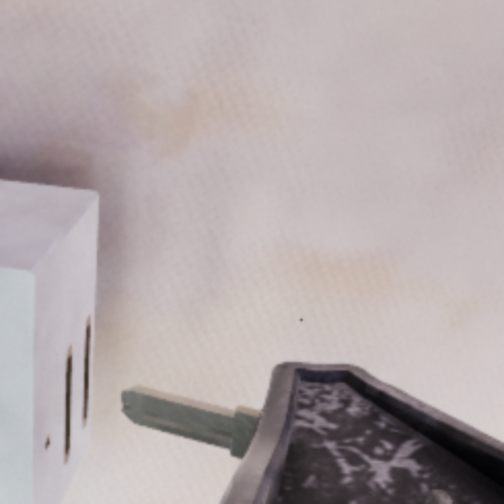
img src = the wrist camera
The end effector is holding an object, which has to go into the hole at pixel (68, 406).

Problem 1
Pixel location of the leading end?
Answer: [122, 400]
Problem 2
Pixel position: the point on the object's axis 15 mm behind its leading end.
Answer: [214, 425]
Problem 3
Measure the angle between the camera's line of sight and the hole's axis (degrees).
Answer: 77 degrees
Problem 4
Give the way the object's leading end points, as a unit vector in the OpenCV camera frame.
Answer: [-0.90, -0.18, 0.39]
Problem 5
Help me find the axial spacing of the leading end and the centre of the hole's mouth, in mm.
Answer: 10.1 mm
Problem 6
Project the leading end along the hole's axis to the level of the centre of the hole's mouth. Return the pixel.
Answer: [58, 390]
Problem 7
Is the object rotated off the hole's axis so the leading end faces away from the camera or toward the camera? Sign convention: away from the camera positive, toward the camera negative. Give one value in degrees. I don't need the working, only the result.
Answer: 12
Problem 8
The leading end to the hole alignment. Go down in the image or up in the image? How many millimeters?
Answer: Down, 2.2 mm
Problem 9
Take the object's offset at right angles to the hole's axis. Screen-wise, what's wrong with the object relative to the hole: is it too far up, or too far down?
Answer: It's too far up on the screen.
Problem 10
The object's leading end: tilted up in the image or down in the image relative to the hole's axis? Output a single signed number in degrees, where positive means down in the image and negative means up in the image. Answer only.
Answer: -6
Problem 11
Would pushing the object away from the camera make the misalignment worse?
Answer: No
